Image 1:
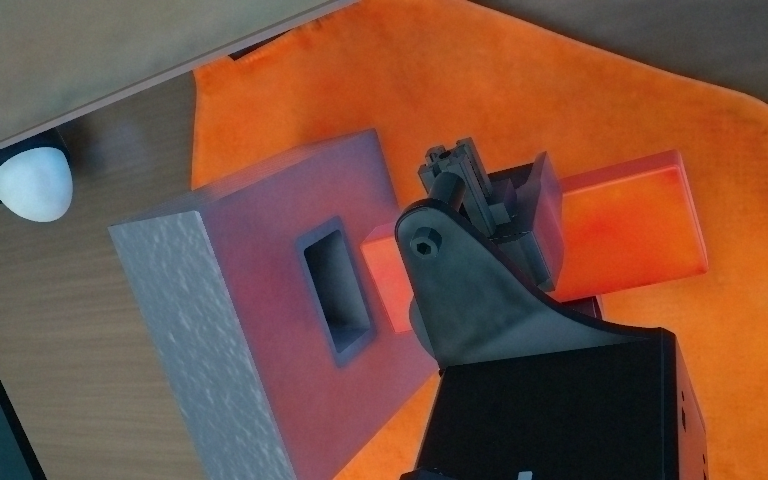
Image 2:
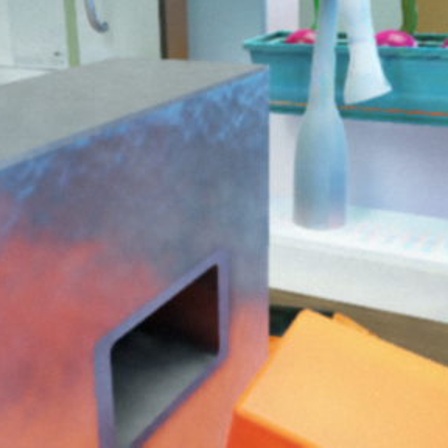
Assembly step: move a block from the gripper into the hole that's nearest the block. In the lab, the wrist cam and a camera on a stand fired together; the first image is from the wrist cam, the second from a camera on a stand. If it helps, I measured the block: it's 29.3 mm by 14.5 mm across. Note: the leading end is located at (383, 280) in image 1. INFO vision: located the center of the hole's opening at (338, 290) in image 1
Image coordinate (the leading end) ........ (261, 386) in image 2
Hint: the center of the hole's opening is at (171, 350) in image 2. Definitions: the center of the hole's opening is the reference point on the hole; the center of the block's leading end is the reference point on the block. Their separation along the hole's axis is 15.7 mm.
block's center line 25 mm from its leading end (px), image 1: (463, 262)
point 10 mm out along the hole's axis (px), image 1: (364, 288)
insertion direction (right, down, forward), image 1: [-0.81, 0.10, 0.58]
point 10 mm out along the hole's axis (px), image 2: (226, 366)
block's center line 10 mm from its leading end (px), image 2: (322, 415)
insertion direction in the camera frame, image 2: [-0.85, -0.12, 0.52]
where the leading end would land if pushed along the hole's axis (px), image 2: (175, 360)
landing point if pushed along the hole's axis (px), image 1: (342, 284)
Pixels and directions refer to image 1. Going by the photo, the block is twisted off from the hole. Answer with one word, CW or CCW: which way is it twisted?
CCW
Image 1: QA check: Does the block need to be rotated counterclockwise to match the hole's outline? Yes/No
No
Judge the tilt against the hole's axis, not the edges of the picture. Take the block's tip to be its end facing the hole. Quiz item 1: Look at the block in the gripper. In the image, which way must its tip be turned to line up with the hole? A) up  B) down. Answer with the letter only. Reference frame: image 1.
A
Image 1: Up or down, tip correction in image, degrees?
Up 7°
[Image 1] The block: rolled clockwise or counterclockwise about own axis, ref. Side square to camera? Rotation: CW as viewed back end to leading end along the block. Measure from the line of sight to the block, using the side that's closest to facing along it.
counterclockwise
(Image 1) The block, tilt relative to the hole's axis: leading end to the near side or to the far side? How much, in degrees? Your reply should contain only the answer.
11° to the near side
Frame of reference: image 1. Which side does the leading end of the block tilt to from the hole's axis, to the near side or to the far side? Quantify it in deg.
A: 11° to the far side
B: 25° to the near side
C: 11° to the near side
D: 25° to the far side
C
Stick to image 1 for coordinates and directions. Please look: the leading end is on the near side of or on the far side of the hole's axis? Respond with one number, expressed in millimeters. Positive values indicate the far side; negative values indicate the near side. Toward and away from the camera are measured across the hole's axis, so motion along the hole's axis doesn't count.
1.9
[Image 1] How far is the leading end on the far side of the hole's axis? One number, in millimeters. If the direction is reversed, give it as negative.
1.9
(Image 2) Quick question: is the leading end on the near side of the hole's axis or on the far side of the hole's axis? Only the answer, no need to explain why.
far side
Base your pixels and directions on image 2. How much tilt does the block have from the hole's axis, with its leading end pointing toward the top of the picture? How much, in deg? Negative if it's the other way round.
9
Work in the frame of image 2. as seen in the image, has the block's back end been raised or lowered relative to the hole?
it's been lowered.
